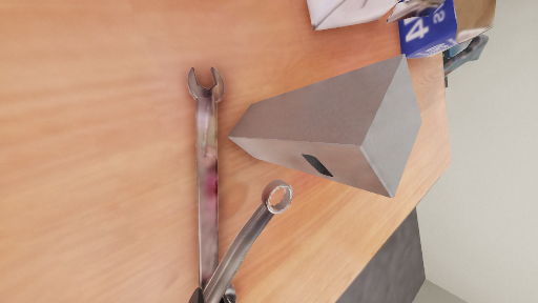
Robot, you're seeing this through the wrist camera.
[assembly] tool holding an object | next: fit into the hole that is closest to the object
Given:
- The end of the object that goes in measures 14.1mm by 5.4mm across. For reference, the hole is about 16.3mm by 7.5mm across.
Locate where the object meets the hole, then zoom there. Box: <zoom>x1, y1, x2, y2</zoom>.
<zoom>160, 93, 370, 303</zoom>
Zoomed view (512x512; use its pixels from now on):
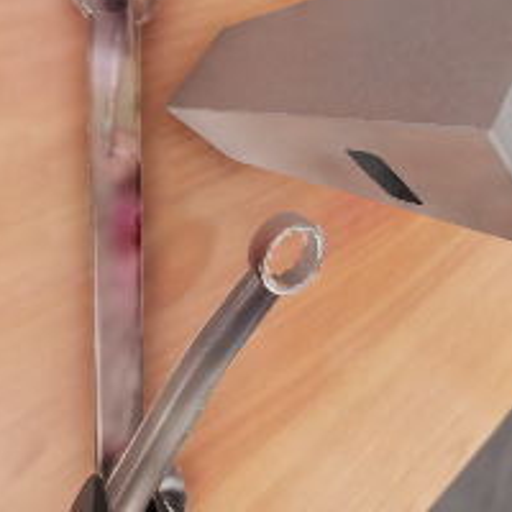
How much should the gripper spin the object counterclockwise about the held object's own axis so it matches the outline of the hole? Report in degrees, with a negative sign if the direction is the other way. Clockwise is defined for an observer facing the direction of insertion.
+2.3
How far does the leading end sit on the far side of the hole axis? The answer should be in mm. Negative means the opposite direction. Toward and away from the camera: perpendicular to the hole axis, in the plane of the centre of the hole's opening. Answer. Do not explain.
+5.9
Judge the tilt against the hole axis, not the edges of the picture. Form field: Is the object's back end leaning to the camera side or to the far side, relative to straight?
The back end leans 6.2° to the far side.
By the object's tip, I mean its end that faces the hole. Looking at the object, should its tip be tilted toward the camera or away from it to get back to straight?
away
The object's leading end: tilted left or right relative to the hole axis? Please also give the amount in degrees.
0.6° right
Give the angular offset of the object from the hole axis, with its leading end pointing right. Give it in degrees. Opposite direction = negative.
+0.6
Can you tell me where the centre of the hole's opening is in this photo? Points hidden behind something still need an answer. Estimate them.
[384, 178]
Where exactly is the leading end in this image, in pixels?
[308, 218]
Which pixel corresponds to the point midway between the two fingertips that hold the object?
[114, 471]
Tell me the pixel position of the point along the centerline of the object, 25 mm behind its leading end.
[234, 346]
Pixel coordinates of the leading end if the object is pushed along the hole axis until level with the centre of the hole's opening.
[339, 164]
